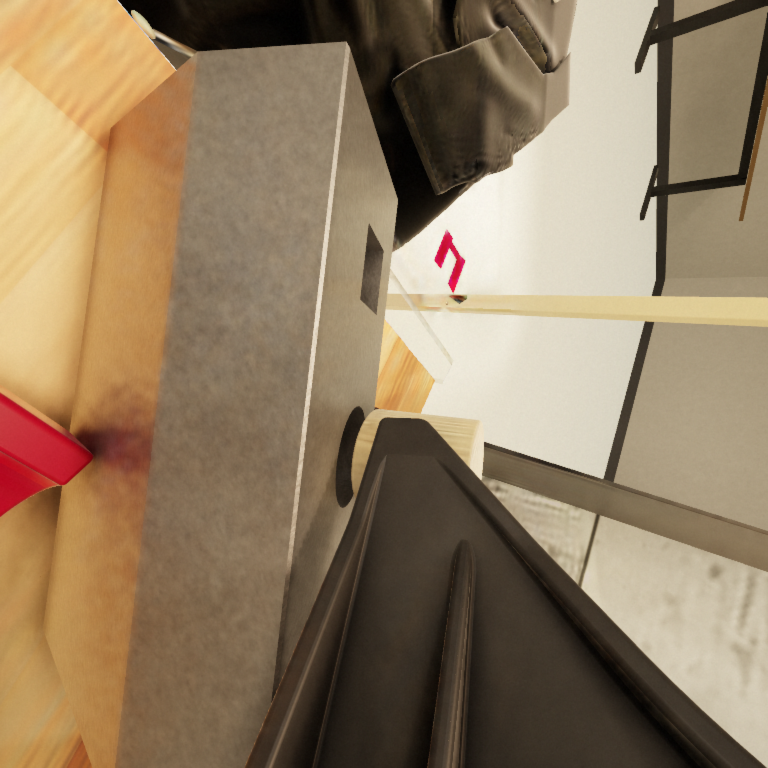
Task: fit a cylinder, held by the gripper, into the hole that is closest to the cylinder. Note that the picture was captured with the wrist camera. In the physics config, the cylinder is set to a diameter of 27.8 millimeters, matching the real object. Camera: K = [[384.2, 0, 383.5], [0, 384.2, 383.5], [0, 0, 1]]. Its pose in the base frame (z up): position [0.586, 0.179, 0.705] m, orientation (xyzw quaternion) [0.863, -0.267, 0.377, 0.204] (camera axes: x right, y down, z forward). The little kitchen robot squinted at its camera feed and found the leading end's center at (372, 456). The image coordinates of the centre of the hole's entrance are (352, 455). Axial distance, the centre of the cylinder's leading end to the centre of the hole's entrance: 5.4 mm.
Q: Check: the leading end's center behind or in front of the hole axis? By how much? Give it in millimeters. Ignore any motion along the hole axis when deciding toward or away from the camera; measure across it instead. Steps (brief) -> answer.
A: Leading end at (372, 456), hole at (352, 455)
Gap along the axis ≈ 5.4 mm
Pushed straight in, it lands at (354, 454)
Its miss has a component of 1.6 px away from the viewer
Scale that way ≈ 0.86 px/mm
Offset = 1.6 / 0.86 = 1.9 mm
Answer: behind, 1.9 mm

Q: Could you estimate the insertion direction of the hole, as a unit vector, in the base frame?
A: [-0.39, 0.28, -0.88]

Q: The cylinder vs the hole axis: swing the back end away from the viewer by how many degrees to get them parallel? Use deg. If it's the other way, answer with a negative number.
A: +10

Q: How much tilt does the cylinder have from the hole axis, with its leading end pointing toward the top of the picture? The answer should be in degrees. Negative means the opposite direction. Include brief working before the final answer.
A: Leading end at (372, 456)
20 mm back along its center line: (440, 467)
If it were straight, that would be at (442, 467)
The difference has a component of 0.7 px toward the bottom of the picture
At about 3.73 px/mm, that's 0.7 / 3.73 = 0.2 mm
Its back end leans asin(0.2 / 20) = 1° that way, so its leading end points toward the top of the picture
Answer: +1

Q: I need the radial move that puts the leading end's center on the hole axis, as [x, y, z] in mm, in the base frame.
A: [-1.3, 1.0, 0.9]
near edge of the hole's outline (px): (338, 453)
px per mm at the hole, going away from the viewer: 0.9
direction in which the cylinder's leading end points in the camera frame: [-0.93, -0.08, 0.36]
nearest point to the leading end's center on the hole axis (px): (370, 458)
